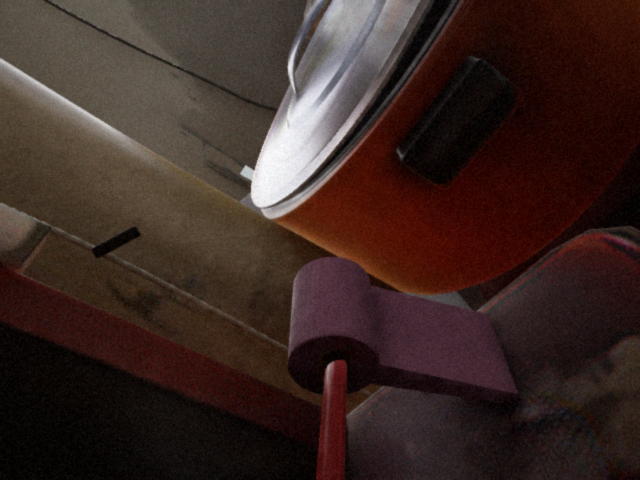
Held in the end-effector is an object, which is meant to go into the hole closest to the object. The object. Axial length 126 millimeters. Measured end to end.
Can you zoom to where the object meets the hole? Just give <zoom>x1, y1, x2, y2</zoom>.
<zoom>220, 220, 460, 460</zoom>
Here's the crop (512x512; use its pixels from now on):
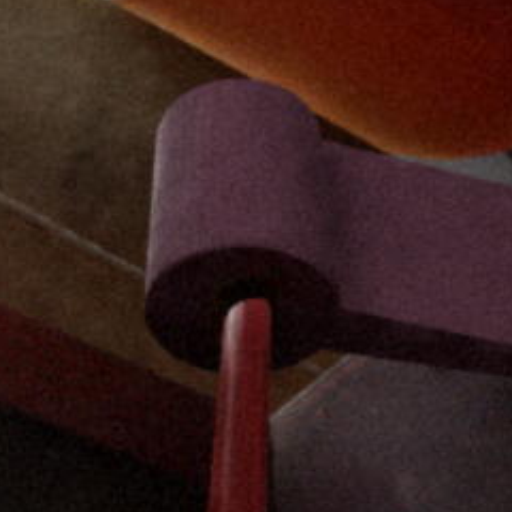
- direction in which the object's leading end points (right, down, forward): [0.06, -0.68, 0.73]

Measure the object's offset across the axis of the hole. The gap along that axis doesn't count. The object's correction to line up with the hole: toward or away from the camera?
Away

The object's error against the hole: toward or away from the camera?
Toward

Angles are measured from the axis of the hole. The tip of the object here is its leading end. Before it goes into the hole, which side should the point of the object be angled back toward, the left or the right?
It should be angled back toward the left.

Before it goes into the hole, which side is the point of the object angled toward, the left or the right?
It's angled toward the right.
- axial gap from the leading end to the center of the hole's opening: 9.5 mm
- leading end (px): [246, 317]
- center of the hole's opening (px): [242, 314]
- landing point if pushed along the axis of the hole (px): [245, 271]
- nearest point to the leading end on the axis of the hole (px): [243, 360]
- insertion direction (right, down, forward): [0.01, -0.58, 0.81]
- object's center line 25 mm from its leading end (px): [239, 472]

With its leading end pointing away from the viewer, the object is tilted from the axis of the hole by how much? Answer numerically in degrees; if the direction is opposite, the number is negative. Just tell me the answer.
-7.1

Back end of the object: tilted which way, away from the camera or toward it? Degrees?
Away from the camera, 7.1°
